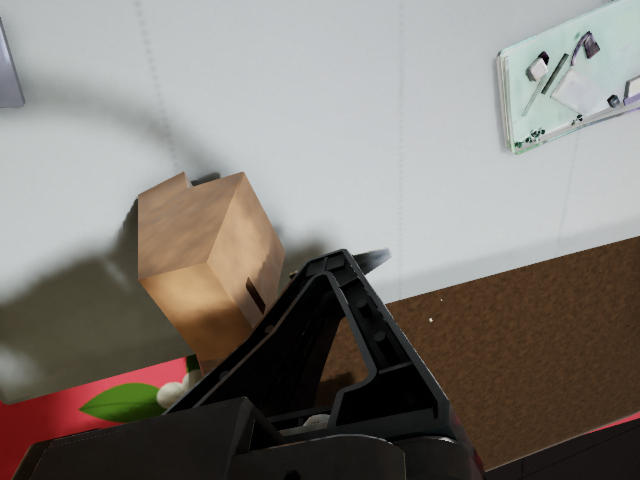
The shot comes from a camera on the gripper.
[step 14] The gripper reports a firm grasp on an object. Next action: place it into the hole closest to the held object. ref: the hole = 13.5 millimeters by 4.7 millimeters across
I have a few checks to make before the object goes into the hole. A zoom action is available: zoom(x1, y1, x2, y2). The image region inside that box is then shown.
zoom(220, 160, 450, 390)
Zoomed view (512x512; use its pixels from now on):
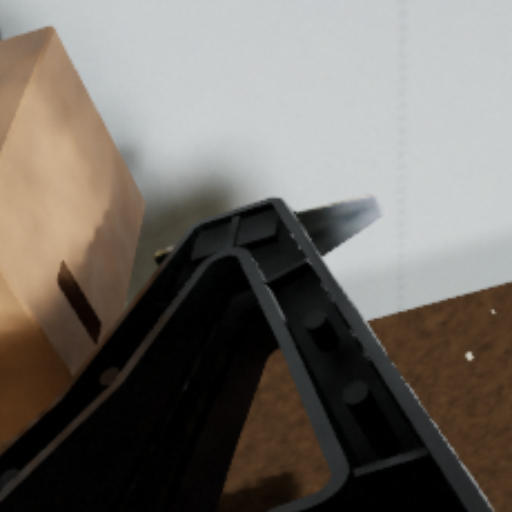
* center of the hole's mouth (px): [79, 303]
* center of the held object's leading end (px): [168, 278]
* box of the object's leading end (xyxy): [152, 252, 184, 304]
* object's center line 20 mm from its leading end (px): [299, 234]
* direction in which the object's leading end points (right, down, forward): [-0.91, 0.32, 0.27]
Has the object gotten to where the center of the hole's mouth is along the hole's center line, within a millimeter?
no
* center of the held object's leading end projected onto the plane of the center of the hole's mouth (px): [83, 298]
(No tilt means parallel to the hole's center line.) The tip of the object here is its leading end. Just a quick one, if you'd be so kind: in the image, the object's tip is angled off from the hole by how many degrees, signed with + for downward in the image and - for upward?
+5°
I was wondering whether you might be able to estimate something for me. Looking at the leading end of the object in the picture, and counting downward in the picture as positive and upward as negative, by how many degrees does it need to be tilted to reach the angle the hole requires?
-5°
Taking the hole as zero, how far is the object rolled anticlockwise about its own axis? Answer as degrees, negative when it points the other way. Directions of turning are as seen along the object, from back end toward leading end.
2
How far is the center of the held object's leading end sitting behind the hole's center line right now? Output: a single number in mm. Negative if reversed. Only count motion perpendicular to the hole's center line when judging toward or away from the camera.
1.5
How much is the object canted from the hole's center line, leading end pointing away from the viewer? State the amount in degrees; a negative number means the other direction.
0
